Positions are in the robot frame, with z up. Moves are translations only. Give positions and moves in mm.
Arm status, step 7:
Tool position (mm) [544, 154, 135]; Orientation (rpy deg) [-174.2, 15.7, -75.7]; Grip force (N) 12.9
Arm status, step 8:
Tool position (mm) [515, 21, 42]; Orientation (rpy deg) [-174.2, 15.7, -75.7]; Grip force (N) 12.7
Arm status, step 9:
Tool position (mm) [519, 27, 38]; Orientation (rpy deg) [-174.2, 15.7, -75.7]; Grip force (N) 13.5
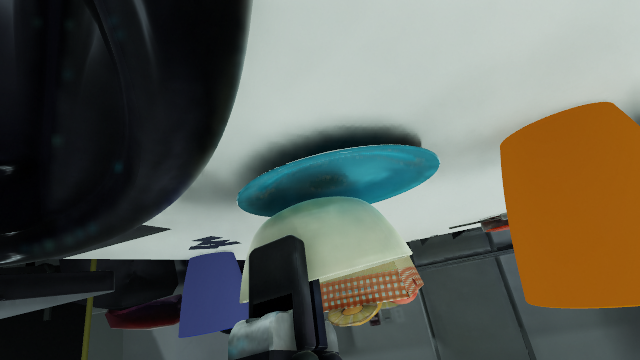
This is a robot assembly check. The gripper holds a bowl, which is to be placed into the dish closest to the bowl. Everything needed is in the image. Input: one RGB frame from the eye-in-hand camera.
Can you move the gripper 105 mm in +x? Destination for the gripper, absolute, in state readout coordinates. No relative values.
[624, 27, 38]

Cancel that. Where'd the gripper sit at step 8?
[515, 21, 42]

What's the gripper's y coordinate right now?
27
